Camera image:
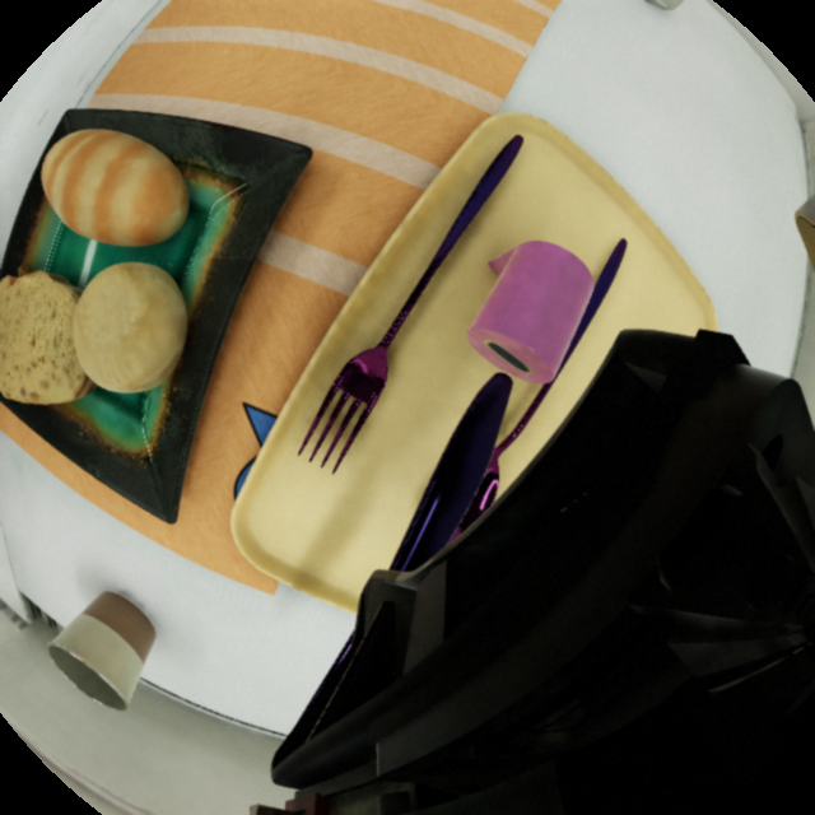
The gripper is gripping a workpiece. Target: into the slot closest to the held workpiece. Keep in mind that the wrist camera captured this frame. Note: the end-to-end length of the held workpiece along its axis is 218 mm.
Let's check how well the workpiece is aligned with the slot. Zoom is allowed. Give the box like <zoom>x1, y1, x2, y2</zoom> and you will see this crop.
<zoom>370, 300, 580, 510</zoom>
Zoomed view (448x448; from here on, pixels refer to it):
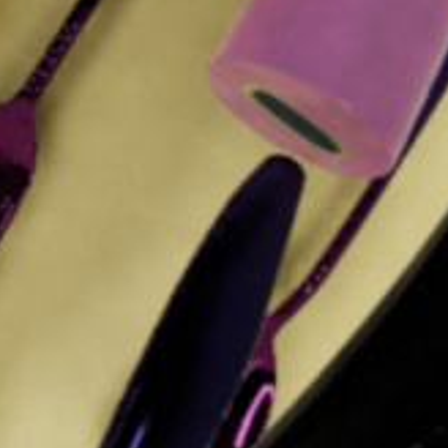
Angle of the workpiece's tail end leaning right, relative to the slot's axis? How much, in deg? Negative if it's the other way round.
+4.5
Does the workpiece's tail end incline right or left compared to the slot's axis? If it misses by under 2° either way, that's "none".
Right
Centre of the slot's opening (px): (297, 122)
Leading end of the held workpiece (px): (290, 157)
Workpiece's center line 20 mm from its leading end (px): (242, 263)
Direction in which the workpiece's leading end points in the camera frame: [0.44, -0.89, 0.07]
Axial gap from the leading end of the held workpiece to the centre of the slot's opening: 7 mm
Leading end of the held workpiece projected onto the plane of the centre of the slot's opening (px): (308, 123)
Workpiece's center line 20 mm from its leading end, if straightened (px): (234, 259)
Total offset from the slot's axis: 3 mm
